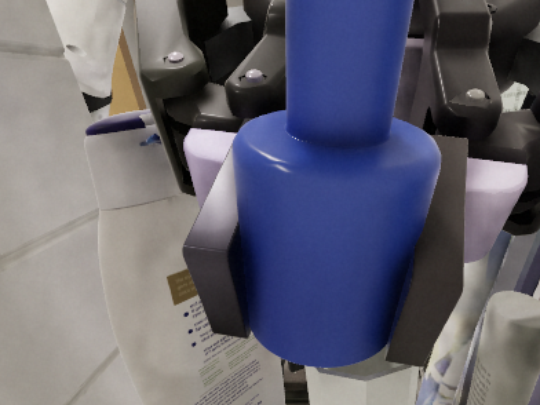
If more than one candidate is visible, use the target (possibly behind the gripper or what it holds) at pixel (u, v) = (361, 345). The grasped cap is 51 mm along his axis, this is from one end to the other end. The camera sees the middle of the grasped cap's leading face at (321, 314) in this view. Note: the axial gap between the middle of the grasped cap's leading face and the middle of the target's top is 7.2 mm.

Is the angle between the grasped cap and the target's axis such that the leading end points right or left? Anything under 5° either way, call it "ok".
Left
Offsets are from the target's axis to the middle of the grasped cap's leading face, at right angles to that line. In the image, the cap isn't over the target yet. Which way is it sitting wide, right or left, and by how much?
Left, 8 mm
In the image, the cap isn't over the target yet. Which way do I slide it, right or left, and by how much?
Right, 8 mm
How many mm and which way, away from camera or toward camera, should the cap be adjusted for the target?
1 mm toward the camera.
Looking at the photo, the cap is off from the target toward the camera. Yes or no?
No
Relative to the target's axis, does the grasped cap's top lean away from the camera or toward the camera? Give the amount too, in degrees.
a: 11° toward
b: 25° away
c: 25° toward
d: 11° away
a
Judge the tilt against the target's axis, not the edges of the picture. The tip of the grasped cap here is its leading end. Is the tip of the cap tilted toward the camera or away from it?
away
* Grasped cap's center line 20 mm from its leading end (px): (330, 216)
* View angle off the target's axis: 58°
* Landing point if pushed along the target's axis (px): (324, 344)
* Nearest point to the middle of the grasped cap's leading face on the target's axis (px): (361, 314)
